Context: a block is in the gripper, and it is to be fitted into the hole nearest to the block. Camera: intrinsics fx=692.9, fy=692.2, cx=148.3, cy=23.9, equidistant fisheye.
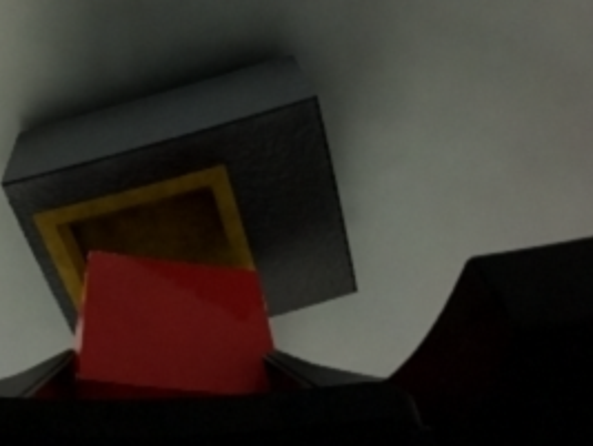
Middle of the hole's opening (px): (155, 267)
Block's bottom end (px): (159, 321)
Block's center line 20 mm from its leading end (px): (161, 380)
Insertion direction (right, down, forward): [-0.01, -0.30, 0.95]
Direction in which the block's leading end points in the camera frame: [-0.02, -0.33, 0.94]
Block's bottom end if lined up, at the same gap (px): (157, 315)
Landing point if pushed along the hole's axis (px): (157, 273)

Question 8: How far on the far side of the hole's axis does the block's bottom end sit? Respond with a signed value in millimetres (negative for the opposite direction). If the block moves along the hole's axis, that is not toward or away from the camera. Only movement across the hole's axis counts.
+1.9

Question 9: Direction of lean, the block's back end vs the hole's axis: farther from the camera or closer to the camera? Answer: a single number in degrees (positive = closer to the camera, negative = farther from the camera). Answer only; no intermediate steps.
-2

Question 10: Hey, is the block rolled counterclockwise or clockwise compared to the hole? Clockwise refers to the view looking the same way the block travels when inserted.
Clockwise

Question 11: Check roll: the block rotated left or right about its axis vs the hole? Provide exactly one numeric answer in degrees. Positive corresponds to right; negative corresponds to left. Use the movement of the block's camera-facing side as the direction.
+27
